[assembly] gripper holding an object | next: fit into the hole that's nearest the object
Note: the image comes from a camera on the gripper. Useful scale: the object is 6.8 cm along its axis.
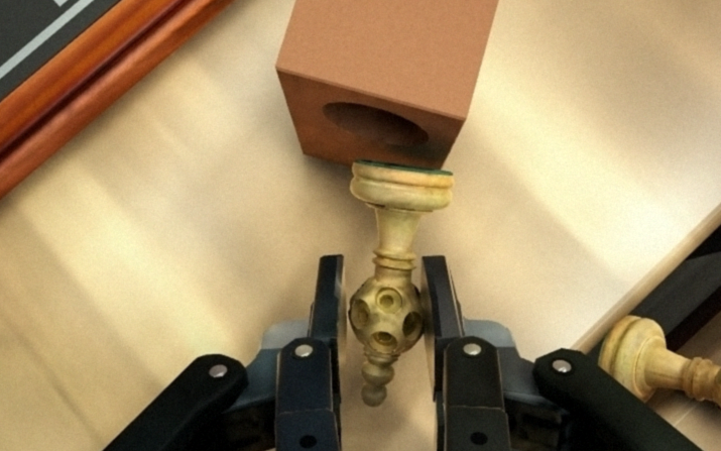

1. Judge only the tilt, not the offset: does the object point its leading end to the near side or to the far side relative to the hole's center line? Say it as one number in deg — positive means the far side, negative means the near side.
-14

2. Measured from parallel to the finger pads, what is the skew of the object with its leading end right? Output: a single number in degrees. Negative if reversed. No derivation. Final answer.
8

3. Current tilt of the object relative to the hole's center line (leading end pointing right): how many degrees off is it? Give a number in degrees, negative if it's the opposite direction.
-9

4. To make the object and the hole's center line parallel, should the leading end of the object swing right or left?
Right

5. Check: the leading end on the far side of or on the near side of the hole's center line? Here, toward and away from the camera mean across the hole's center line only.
Far side

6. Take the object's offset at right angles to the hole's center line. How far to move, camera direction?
12 mm toward the camera.

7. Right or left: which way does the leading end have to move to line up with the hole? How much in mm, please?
Left, 10 mm

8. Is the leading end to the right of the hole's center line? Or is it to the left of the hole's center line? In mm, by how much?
Right, 10 mm
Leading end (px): (403, 165)
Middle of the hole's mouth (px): (374, 125)
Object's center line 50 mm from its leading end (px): (381, 344)
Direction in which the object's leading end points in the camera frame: [0.12, -0.99, -0.09]
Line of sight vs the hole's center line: 74°
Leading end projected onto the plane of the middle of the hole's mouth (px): (409, 147)
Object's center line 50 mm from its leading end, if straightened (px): (353, 345)
